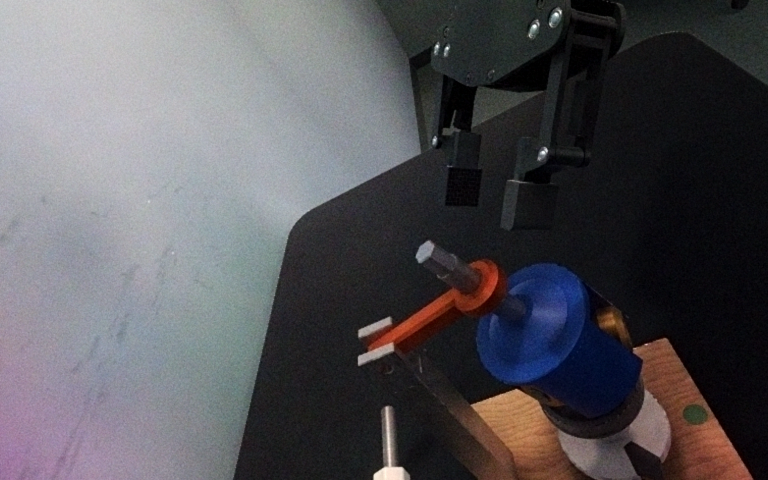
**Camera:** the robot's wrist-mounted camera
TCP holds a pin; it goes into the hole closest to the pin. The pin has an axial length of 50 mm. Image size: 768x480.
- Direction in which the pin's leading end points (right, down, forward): [-0.04, -0.64, 0.76]
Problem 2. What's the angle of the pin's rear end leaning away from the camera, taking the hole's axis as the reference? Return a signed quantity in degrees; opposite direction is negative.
1
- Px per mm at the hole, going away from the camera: 1.2
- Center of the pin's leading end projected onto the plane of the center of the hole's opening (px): [386, 359]
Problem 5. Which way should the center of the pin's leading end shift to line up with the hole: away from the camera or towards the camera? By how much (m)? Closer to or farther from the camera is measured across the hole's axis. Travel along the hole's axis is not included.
0.0075 m away
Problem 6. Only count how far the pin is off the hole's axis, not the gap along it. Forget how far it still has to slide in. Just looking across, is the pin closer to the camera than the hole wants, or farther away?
closer
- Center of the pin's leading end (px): [388, 408]
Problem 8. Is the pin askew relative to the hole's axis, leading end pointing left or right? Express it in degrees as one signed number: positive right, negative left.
-1
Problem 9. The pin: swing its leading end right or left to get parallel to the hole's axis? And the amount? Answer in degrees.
1° right
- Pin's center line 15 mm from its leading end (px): [389, 441]
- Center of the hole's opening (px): [386, 369]
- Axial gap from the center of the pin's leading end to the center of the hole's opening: 0.0256 m
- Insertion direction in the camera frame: [-0.03, -0.64, 0.77]
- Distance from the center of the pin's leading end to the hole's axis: 0.0075 m
